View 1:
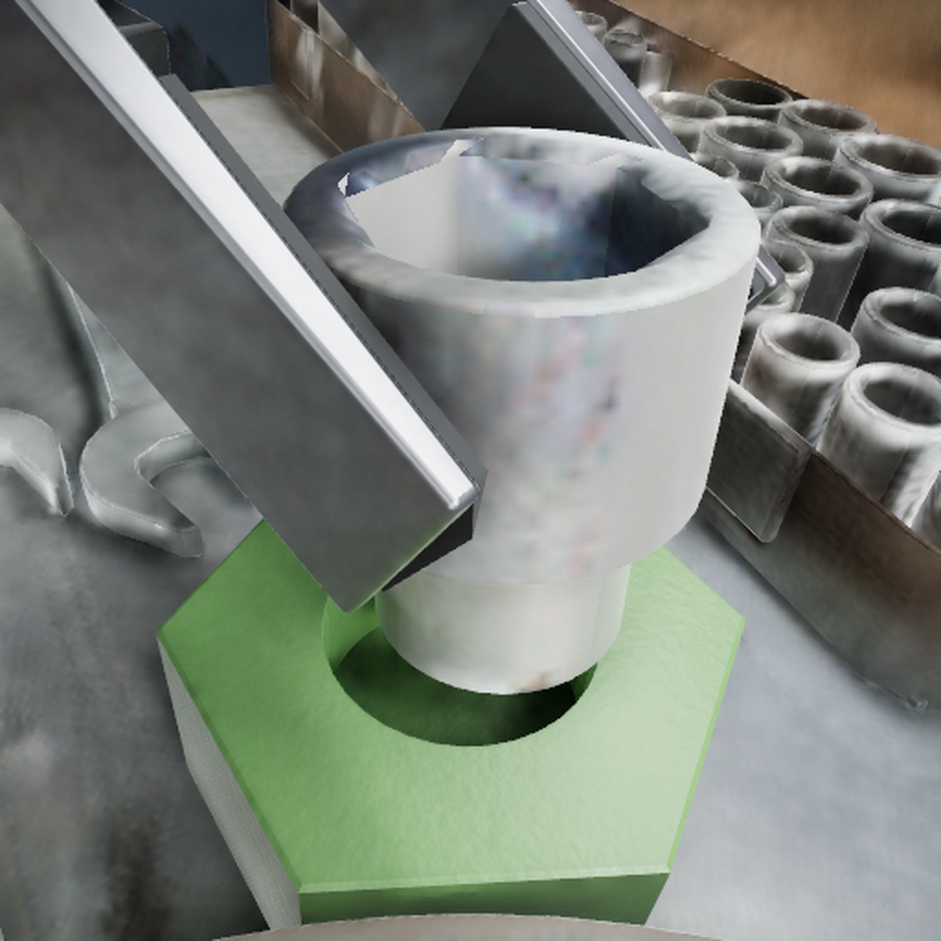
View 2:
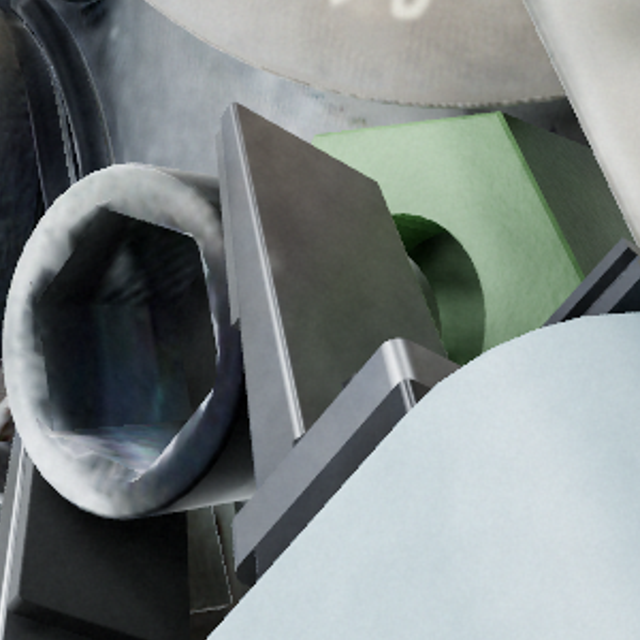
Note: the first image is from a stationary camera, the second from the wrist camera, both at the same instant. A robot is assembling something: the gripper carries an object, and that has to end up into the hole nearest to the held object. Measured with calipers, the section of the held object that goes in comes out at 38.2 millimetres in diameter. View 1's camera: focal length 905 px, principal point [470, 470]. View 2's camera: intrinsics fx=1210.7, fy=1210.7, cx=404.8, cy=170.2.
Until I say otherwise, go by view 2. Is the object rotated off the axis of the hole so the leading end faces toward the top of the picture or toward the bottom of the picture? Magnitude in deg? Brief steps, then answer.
Leading end at [360, 336]
50 mm back along its center line: [179, 337]
If it were straight, that would be at [169, 315]
The difference has a component of 20.6 px toward the bottom of the picture
At about 6.28 px/mm, that's 20.6 / 6.28 = 3.3 mm
Its rear end leans asin(3.3 / 50) = 4° that way, so its leading end points toward the top of the picture
So: 4° up
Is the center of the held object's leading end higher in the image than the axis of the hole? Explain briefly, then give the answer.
Leading end at [360, 336], hole at [391, 323]
Gap along the axis ≈ 2.3 mm
Pushed straight in, it lands at [367, 337]
Its miss has a component of 17.0 px toward the bottom of the picture
Scale that way ≈ 5.18 px/mm
Offset = 17.0 / 5.18 = 3.3 mm
So: no
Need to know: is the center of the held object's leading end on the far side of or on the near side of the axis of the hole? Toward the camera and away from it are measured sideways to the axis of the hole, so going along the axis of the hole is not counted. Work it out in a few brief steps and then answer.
View 2: leading end at [360, 336], hole at [391, 323]
View 1: leading end at [498, 598], hole at [462, 622]
Let g be the gap along the axis, d the offset away from view 2's camera, and s the offset downward in view 2
s ≈ 3.3 mm
In view 2 it looks 5.7 mm out along the axis: 0.6 g + 0.8 d - 0.01 s = 5.7
In view 1 it looks 5.2 mm across the axis (right is positive): 1.0 d - 0.08 s = 5.2
Solving: g = 2.3 mm, d = 5.5 mm
So: far side
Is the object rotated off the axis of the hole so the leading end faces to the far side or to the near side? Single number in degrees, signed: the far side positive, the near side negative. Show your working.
If it were straight, the object would be seen about 38° from end-on
It's seen about 35° from end-on
Its rear end leans 38 - 35 = 3° to the near side, so its leading end points to the far side
So: 3
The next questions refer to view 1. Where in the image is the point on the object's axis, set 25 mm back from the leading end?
[505, 471]
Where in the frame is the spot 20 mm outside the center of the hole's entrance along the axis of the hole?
[472, 531]
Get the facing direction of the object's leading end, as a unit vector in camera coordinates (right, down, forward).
[-0.02, 0.79, 0.61]
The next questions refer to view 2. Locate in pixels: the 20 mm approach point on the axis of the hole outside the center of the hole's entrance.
[325, 314]
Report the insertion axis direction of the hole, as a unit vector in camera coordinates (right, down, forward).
[0.59, 0.18, 0.79]
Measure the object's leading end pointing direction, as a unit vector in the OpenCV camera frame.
[0.55, 0.11, 0.83]
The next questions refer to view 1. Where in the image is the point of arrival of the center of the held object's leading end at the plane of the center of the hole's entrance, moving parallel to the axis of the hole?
[497, 608]
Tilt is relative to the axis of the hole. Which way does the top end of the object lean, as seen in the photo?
Left
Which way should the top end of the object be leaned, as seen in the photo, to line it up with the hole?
Right
